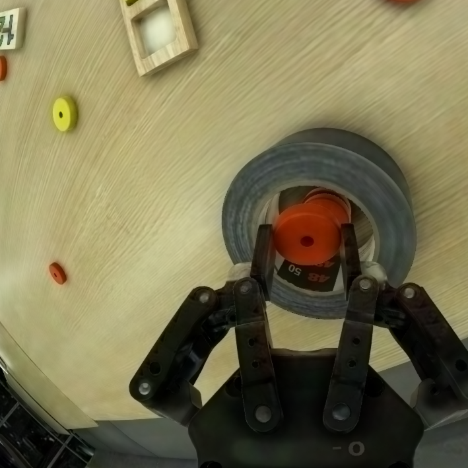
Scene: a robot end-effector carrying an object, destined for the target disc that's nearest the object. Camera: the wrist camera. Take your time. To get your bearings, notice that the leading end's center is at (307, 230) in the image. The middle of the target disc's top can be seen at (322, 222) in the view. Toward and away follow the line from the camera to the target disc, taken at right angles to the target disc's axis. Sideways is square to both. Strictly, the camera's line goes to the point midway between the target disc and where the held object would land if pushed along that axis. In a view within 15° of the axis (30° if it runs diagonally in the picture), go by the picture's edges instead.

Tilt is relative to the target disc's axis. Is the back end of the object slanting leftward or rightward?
It slants rightward.

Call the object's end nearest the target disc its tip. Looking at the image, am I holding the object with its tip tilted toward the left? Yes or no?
Yes

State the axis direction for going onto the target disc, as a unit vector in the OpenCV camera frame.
[0.22, -0.45, 0.87]

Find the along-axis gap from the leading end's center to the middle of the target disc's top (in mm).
40.1 mm

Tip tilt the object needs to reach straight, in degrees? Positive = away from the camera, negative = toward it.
+4.0°

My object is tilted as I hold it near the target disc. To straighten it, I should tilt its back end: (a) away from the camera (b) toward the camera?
b

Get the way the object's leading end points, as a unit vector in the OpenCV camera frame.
[-0.01, -0.60, 0.80]

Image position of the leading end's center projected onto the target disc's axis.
(309, 252)

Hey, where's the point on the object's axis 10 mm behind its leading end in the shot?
(307, 241)

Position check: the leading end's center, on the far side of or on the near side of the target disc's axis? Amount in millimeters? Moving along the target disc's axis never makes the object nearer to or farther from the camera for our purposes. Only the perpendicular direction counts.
near side, 13.0 mm

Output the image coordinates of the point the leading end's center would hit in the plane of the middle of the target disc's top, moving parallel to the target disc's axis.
(321, 203)
